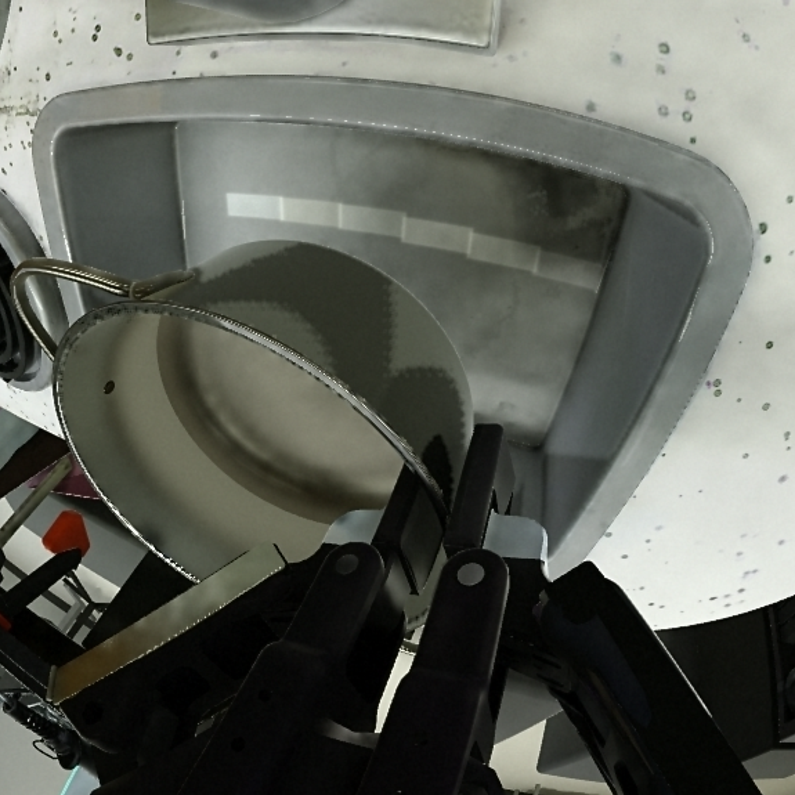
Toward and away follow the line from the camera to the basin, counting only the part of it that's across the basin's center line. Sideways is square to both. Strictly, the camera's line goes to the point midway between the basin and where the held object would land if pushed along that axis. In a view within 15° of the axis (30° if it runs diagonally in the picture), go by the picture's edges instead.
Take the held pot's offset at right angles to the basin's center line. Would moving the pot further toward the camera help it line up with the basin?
Yes
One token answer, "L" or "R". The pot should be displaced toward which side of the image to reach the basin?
L
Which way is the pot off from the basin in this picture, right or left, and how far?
Right, 8.4 mm
